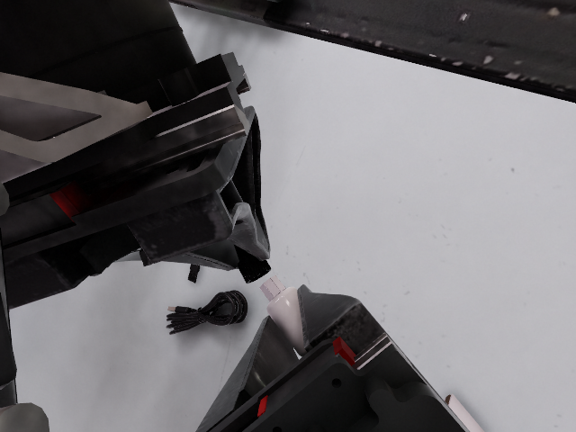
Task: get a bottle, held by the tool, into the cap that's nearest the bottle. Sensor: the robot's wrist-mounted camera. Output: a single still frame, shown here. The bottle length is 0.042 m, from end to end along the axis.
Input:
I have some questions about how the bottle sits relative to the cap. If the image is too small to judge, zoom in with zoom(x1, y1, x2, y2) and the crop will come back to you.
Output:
zoom(200, 240, 320, 360)
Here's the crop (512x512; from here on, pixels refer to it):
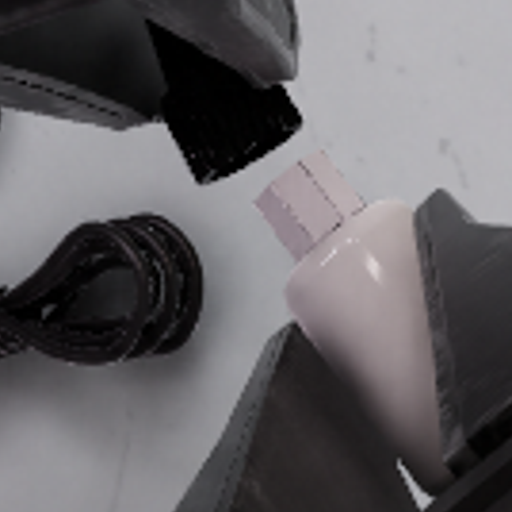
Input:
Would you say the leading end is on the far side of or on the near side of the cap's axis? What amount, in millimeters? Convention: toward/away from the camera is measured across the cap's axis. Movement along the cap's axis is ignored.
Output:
Unclear from this view: somewhere between 4.0 mm to the near side and 12.0 mm to the far side. A closer look or another angle would help.
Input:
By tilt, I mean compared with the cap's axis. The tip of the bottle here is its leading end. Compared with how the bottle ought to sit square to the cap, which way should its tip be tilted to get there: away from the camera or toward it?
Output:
Toward it
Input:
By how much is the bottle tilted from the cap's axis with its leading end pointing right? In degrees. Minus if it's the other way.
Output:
-8
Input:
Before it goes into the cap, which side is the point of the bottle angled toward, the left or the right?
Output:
It's angled toward the left.
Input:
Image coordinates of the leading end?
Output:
(289, 178)
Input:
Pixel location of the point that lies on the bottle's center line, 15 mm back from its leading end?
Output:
(360, 271)
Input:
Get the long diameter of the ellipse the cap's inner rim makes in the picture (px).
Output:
104
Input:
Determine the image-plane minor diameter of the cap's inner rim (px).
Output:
13
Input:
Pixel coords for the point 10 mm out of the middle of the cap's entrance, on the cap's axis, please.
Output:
(290, 223)
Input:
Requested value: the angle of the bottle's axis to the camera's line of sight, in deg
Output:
79
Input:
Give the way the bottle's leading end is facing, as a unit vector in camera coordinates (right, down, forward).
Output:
[-0.62, -0.72, 0.30]
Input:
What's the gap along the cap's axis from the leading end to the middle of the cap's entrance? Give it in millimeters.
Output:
5.1 mm
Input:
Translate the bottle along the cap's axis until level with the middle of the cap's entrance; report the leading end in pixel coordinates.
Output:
(270, 144)
